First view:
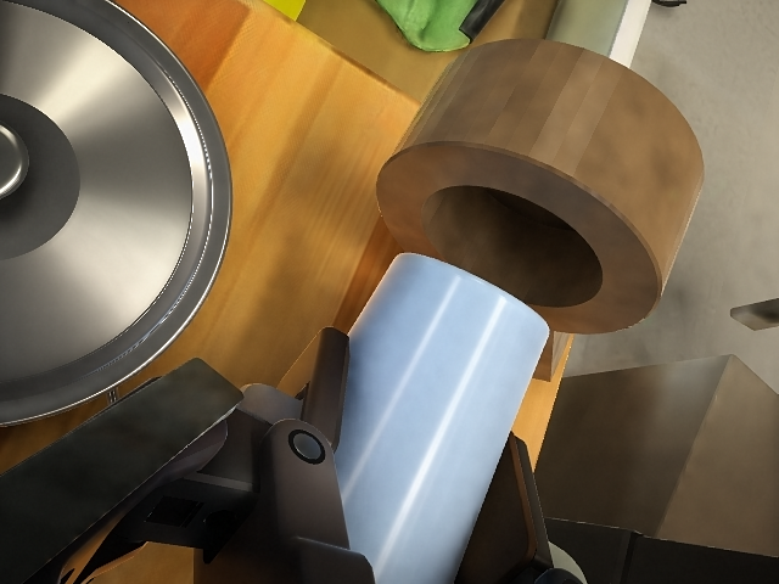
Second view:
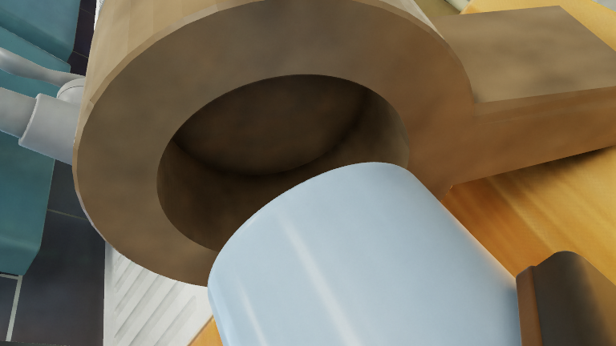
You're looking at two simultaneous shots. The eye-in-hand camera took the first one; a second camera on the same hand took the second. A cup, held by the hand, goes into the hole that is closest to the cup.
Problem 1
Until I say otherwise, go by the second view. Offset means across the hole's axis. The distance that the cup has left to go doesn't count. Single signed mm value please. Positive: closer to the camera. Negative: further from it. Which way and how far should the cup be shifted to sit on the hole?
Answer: 4.0
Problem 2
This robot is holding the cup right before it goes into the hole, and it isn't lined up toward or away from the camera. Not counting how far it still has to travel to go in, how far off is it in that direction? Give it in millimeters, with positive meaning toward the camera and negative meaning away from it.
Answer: -4.0 mm
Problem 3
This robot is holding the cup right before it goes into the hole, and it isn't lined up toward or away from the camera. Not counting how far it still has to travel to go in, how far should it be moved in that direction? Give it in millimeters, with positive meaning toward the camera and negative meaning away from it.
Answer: +4.0 mm
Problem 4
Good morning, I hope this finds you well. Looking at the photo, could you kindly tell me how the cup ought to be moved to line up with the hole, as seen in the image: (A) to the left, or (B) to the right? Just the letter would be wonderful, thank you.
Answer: A
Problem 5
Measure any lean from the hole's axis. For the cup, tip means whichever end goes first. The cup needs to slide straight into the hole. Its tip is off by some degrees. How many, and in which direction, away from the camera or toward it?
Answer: 7.0 degrees, toward the camera.
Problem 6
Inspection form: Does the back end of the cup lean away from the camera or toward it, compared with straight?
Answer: The back end leans 7.0° away from the camera.
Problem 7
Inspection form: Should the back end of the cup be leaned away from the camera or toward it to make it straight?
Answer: The back end should be leaned 7.0° toward the camera.
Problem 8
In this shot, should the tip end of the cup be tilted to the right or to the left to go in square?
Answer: It should be tilted to the right.
